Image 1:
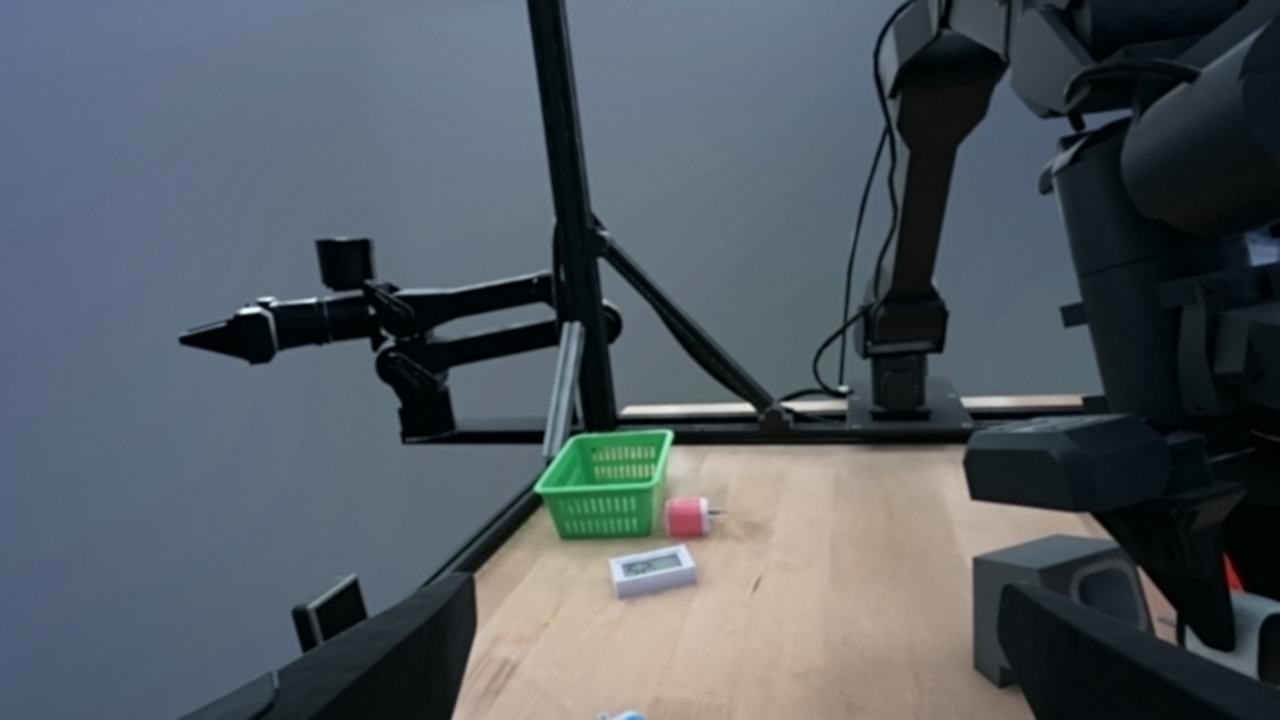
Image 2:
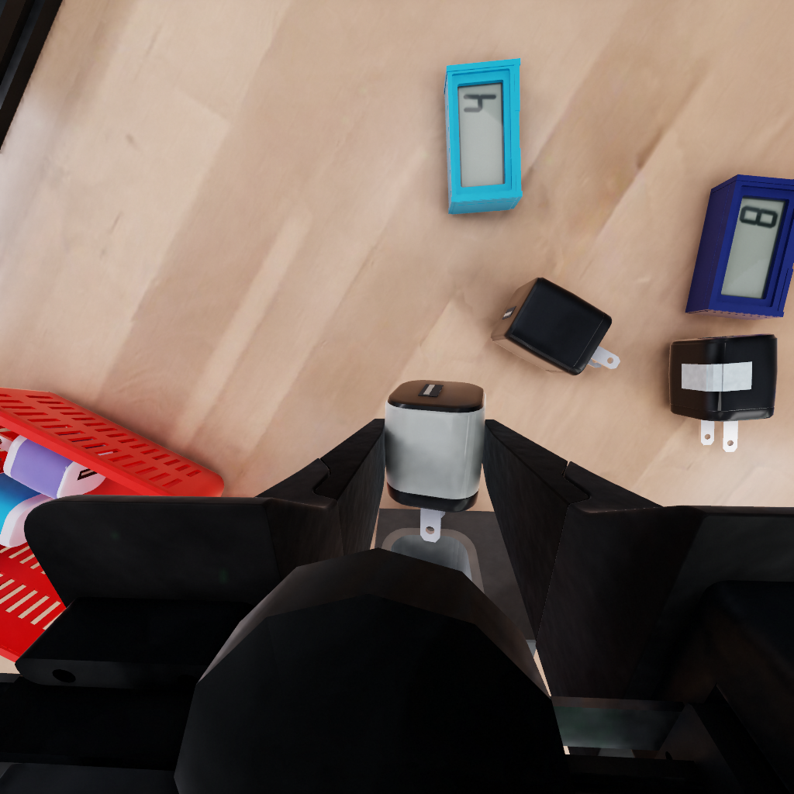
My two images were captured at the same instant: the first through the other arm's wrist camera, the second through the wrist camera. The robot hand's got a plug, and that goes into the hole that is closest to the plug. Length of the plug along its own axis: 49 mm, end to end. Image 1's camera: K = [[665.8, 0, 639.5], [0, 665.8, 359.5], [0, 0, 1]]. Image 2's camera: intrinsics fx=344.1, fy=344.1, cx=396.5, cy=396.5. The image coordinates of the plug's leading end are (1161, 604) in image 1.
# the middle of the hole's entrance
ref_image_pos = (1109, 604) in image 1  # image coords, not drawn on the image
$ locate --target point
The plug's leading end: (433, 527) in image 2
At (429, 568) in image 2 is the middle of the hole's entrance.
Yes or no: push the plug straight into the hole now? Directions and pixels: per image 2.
No. Tilt the plug's rear end 10° towards the camera, pivoting on its leading end. Move the plug 6 mm away from the camera. Then slide it straight in.
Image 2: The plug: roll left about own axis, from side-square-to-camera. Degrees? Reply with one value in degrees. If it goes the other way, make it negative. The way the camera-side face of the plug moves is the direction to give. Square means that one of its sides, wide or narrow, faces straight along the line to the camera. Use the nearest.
+8
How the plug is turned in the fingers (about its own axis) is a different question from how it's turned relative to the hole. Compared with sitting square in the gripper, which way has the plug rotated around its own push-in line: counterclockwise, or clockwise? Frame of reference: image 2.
It has rotated clockwise, by 13 degrees.
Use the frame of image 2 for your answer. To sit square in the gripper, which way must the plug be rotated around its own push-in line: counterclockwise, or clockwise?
It must be rotated counterclockwise, by 13 degrees.
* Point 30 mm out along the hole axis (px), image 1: (1168, 617)
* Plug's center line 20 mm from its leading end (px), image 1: (1208, 621)
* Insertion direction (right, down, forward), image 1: [-0.20, 0.16, 0.97]
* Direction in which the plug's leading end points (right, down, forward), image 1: [-0.23, 0.00, 0.97]
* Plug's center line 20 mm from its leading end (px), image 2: (434, 476)
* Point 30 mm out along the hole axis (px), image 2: (432, 512)
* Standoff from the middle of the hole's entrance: 28 mm
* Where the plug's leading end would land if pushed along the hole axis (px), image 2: (430, 581)
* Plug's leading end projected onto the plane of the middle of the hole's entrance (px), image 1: (1105, 593)
